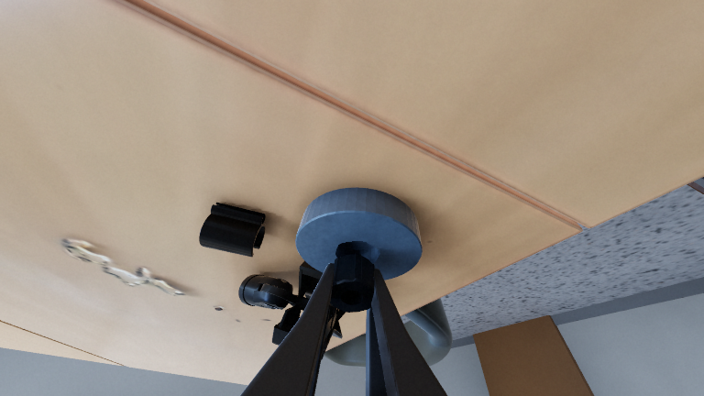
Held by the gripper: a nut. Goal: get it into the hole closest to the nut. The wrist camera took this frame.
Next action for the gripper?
Tilt the nut's back end 2 deg left and 16 deg away from the camera, pivoting on its leading end. Move the nut 1.4 mm right and 1.2 mm towards the camera. Then guide it straight in.
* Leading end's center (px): (353, 268)
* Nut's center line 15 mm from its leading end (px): (351, 296)
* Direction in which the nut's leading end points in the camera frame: [0.04, -0.48, 0.88]
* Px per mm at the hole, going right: 2.0
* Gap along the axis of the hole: 7.5 mm
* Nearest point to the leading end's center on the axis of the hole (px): (356, 267)
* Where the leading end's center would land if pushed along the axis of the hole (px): (354, 254)
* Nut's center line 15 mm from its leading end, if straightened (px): (350, 300)
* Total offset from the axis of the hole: 1.9 mm
